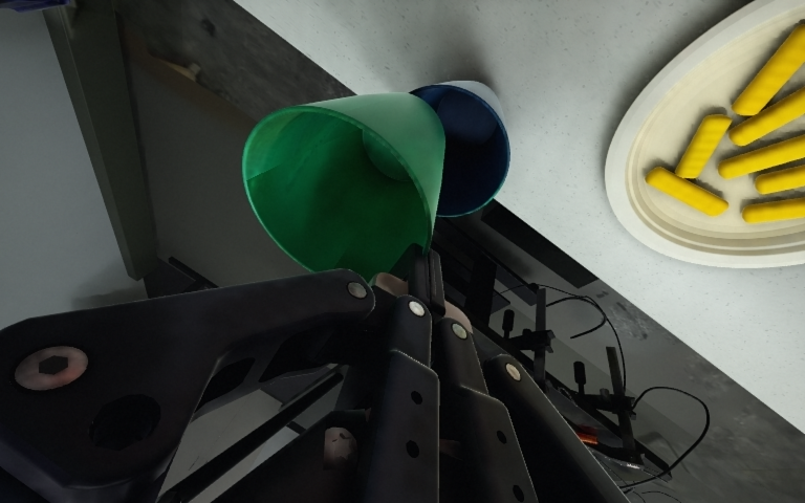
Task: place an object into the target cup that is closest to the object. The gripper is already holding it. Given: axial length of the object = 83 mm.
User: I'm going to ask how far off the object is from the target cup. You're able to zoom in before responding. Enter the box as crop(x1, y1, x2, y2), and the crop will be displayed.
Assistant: crop(270, 0, 650, 380)
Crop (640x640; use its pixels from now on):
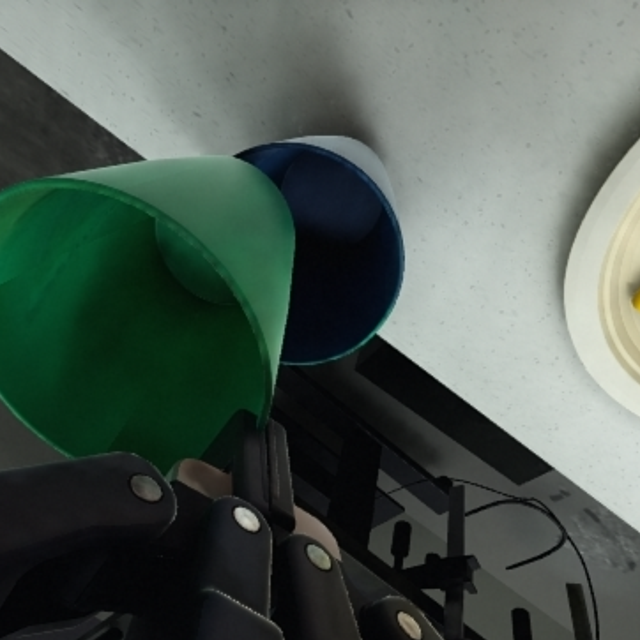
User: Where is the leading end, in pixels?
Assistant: (222, 236)
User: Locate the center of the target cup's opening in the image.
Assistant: (284, 269)
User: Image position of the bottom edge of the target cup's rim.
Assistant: (277, 360)
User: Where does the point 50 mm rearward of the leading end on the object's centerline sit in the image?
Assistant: (162, 300)
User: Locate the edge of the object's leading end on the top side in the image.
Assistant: (222, 154)
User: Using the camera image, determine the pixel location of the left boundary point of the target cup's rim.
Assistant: (184, 253)
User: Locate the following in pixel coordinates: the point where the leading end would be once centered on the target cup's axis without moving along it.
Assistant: (283, 271)
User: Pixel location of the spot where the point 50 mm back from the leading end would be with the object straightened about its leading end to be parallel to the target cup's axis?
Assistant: (158, 300)
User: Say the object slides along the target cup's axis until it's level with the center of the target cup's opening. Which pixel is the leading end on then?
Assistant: (224, 234)
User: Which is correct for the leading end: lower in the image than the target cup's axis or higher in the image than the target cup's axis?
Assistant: Higher
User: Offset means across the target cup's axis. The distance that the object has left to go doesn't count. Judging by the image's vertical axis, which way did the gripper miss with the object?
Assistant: Up
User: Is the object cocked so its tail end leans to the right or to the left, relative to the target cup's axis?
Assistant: Right
